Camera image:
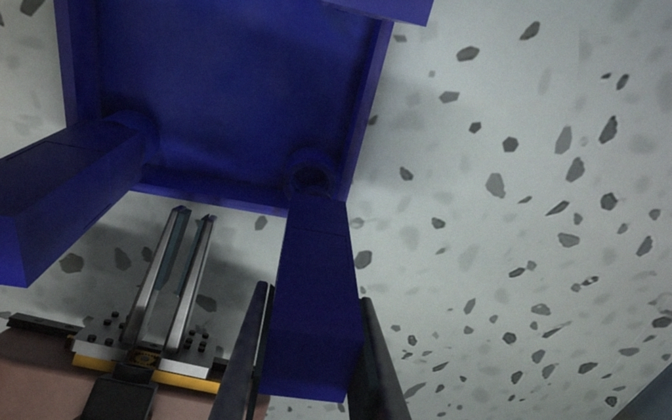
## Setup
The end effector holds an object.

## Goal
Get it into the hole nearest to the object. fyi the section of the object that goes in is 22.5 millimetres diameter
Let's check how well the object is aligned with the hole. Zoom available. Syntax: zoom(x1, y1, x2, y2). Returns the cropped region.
zoom(230, 150, 380, 300)
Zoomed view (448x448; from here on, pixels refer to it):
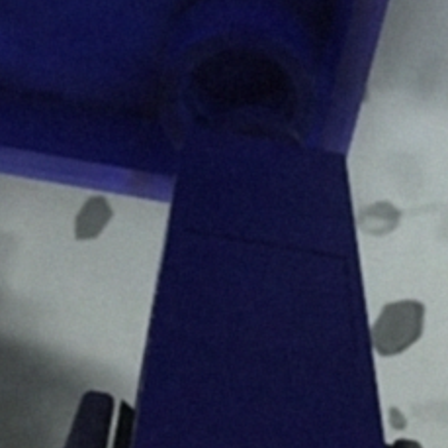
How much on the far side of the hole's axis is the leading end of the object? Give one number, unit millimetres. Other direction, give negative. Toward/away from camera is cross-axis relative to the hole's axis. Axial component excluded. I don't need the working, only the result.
8.8
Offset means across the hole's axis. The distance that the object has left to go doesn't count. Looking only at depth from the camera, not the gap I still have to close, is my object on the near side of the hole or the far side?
It's on the far side.
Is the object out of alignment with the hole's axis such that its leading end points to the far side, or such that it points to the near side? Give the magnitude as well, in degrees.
Far side, 1 degree
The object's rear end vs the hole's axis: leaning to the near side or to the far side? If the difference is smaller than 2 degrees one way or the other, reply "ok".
ok
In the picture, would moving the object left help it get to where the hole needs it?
Yes
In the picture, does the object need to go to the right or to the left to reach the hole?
It needs to go to the left.
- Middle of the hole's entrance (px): (237, 106)
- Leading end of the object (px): (251, 150)
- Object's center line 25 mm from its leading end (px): (249, 208)
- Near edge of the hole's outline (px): (239, 48)
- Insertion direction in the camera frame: [-0.04, -0.47, 0.88]
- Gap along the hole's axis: 2.3 mm
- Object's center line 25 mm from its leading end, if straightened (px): (250, 209)
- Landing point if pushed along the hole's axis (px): (251, 145)
